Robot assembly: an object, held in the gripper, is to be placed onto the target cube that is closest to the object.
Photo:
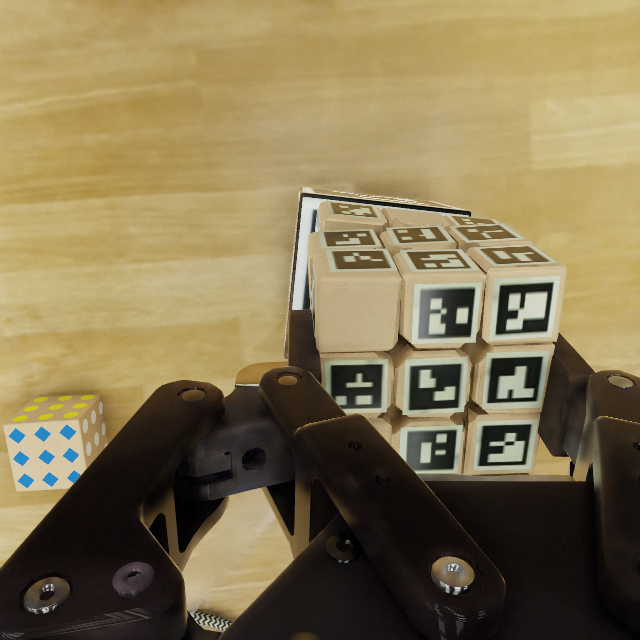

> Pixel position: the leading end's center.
(397, 295)

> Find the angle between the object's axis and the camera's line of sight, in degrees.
24

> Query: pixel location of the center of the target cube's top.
(375, 287)

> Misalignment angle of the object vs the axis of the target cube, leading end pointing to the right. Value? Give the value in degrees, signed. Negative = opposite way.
1

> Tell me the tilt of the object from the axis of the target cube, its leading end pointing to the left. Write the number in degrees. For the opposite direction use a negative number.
-1

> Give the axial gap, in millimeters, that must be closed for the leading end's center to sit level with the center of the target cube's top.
Can't tell exactly when looking along the axis: about 0 to 20 mm. A side view would help.

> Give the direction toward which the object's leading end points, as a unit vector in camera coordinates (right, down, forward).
[-0.02, -0.42, 0.91]

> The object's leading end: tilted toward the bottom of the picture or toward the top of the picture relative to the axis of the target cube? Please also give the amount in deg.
11 degrees up

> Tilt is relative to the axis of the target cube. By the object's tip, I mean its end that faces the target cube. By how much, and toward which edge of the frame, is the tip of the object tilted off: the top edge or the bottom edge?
11° toward the top edge

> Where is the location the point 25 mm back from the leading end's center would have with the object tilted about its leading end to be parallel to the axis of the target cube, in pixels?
(411, 313)

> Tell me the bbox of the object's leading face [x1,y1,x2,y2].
[300, 198, 505, 378]

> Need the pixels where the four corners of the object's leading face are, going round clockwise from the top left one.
(318, 198), (505, 218), (465, 378), (300, 364)

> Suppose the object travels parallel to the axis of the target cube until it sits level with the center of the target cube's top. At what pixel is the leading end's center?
(393, 289)

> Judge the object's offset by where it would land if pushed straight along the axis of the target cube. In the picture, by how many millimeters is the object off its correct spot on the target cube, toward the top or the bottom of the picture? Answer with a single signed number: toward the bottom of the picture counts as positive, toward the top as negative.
+1 mm

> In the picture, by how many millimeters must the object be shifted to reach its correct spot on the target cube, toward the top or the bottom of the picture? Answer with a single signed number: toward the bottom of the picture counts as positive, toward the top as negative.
-1 mm
